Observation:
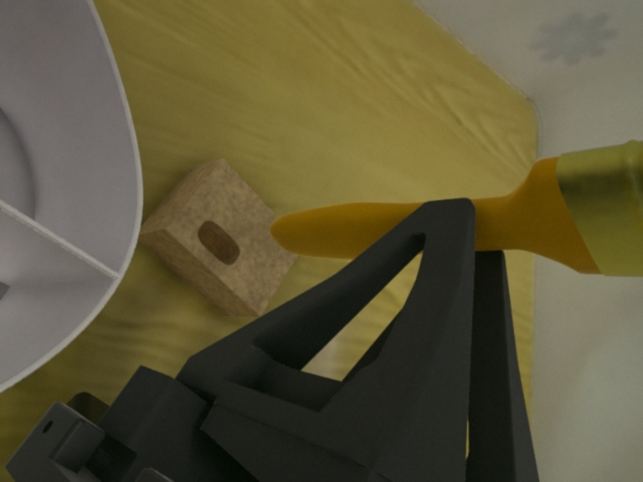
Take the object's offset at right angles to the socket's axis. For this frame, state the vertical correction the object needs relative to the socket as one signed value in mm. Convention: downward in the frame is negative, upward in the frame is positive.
+0.9 mm
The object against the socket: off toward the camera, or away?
away
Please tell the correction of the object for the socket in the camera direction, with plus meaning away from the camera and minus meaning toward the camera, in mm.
-6.4 mm
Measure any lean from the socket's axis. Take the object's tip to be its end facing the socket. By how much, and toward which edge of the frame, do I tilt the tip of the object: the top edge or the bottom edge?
3° toward the bottom edge
